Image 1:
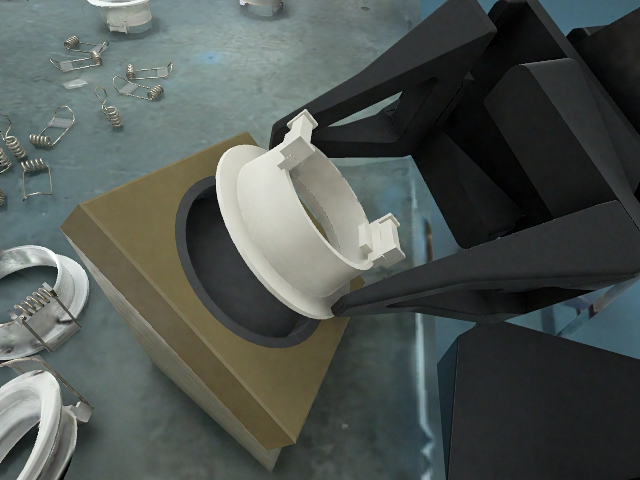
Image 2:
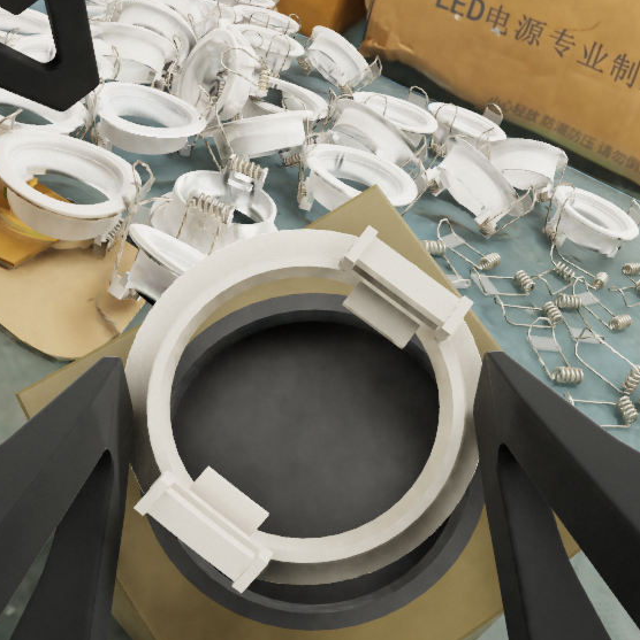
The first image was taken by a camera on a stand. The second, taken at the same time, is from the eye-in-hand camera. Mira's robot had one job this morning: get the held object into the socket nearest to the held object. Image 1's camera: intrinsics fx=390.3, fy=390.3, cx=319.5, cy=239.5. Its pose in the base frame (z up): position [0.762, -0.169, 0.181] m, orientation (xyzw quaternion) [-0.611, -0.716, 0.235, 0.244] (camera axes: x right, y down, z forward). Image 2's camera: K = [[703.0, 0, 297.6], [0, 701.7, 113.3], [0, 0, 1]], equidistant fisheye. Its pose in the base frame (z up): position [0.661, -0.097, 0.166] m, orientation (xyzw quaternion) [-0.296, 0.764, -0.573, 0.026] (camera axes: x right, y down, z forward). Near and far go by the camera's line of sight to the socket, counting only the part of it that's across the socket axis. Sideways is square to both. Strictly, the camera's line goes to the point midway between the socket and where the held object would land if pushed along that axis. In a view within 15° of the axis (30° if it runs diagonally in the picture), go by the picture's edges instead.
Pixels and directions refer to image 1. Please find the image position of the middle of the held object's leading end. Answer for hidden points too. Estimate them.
[289, 229]
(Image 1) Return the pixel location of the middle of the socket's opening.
[261, 255]
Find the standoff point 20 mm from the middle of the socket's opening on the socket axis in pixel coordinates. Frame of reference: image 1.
[299, 230]
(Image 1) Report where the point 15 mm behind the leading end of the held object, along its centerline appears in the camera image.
[325, 206]
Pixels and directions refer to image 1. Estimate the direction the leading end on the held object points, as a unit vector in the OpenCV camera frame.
[-0.78, 0.46, 0.42]
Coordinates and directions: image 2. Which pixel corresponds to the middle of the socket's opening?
[314, 460]
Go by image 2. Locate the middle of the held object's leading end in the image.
[304, 407]
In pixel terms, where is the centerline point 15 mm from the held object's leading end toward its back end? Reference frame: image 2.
[306, 409]
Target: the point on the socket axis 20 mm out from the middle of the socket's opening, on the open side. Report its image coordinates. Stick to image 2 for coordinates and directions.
[314, 457]
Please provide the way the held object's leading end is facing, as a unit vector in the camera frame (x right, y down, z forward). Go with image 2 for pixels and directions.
[-0.01, 0.39, 0.92]
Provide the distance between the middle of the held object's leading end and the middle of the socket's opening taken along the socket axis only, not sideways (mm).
23
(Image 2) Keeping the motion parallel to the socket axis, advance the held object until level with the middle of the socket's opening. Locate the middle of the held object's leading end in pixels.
[305, 419]
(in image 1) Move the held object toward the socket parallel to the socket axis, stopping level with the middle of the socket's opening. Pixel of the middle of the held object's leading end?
[245, 259]
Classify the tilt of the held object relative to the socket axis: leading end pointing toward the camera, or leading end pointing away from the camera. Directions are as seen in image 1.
Toward
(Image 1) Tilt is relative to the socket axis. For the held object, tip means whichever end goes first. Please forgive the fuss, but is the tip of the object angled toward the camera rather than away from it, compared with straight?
Yes
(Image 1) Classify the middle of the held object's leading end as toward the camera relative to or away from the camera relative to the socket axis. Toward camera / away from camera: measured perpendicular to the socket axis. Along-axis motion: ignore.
Toward
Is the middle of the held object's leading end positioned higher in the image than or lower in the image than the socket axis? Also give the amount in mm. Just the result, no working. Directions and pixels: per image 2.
8 mm higher
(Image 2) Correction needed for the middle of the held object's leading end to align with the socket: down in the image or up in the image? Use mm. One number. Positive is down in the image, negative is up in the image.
8
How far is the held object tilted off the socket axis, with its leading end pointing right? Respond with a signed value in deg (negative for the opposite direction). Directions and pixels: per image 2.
-1
